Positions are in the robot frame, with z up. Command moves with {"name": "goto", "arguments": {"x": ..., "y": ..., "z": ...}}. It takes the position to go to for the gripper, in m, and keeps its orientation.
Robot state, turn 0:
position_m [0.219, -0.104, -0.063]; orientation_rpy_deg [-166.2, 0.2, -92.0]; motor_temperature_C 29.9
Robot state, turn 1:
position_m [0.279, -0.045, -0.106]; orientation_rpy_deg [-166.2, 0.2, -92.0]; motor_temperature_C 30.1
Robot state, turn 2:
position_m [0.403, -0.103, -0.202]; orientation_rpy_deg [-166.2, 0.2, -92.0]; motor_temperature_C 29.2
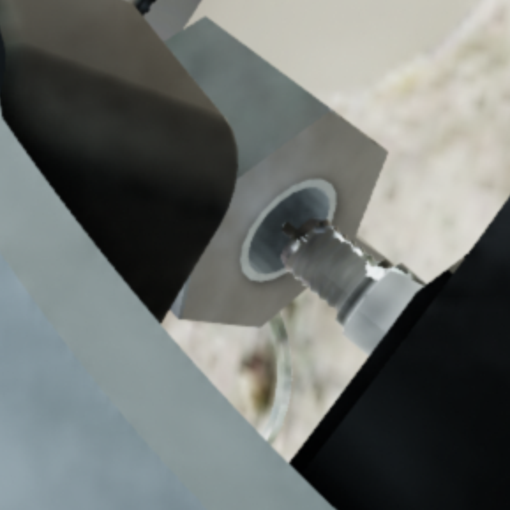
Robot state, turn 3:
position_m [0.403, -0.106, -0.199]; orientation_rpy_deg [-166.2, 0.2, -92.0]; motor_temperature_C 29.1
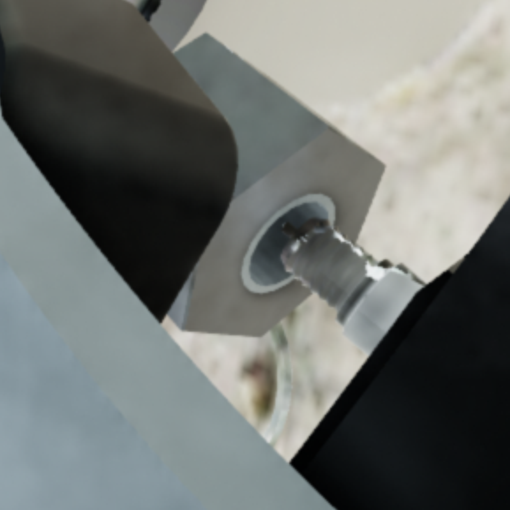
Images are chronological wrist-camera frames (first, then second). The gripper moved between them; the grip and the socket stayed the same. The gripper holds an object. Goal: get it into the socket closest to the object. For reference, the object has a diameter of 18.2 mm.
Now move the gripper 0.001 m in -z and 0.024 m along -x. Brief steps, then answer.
Now at [0.403, -0.106, -0.199]
Move by [-0.024, 0.000, -0.001]
x: 0.403 - 0.024 = 0.379
y: -0.106 + 0.000 = -0.106
z: -0.199 - 0.001 = -0.200
So: {"name": "goto", "arguments": {"x": 0.379, "y": -0.106, "z": -0.200}}
